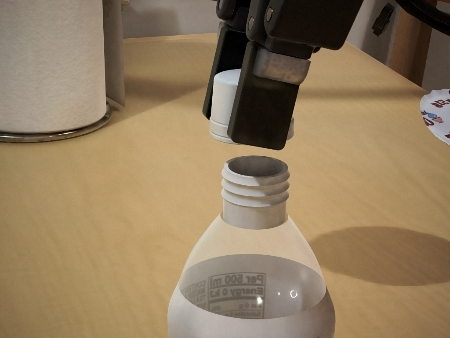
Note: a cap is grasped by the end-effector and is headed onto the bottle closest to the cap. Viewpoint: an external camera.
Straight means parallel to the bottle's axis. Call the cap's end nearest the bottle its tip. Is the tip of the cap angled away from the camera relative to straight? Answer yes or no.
no

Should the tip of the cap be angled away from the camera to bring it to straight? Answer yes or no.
yes

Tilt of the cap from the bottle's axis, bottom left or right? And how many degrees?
1° right

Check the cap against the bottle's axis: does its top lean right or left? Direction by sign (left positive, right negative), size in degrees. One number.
+1

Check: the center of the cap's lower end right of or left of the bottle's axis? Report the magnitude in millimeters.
2.0 mm left

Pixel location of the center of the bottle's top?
(255, 166)

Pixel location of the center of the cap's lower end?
(251, 134)

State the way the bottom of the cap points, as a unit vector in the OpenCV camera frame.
[0.00, 0.96, 0.28]

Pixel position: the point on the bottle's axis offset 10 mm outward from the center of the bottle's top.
(256, 142)

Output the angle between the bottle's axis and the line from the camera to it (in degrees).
69

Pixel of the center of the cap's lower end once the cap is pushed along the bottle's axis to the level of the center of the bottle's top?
(250, 163)
